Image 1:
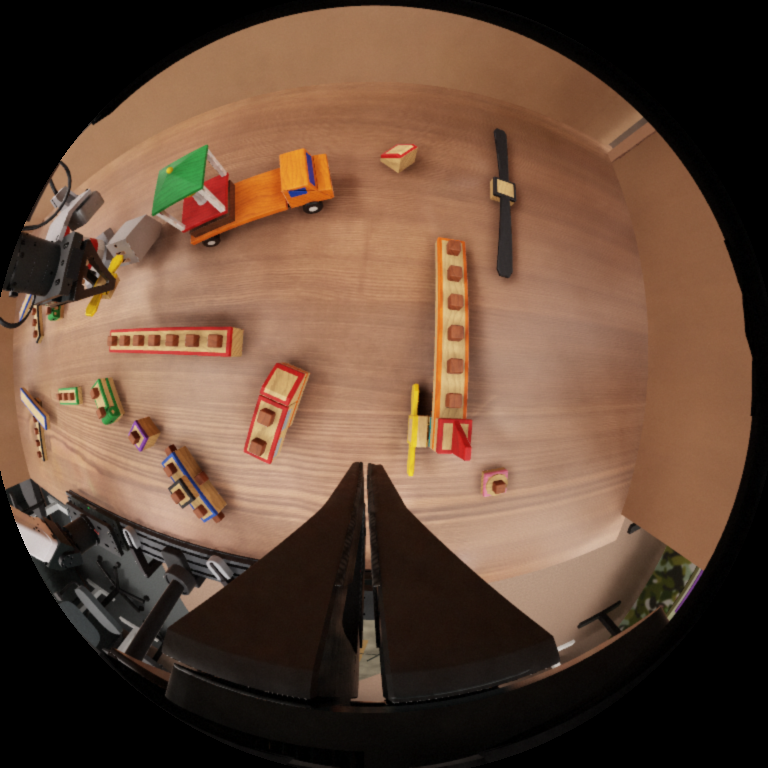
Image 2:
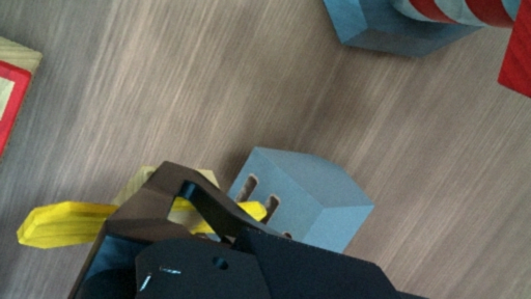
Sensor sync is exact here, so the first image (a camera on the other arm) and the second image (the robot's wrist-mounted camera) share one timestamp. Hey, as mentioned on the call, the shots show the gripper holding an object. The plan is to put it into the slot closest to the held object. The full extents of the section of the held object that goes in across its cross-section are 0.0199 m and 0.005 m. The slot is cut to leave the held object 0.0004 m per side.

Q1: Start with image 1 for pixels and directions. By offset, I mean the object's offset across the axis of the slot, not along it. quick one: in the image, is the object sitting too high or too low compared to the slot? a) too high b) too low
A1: b

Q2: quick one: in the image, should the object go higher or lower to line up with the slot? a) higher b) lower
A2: a

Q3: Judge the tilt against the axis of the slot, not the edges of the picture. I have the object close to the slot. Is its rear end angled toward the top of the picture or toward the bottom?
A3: Bottom

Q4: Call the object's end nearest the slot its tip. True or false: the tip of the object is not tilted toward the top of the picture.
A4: False

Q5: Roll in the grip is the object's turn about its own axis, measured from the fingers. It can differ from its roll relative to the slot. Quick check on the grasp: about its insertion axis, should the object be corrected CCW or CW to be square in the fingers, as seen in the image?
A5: CCW

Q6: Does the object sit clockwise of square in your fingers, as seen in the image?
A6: Yes

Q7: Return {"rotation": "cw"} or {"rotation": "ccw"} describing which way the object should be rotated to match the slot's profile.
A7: {"rotation": "ccw"}

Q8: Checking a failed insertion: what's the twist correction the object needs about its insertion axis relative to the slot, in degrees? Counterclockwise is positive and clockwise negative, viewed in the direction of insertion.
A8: 19°
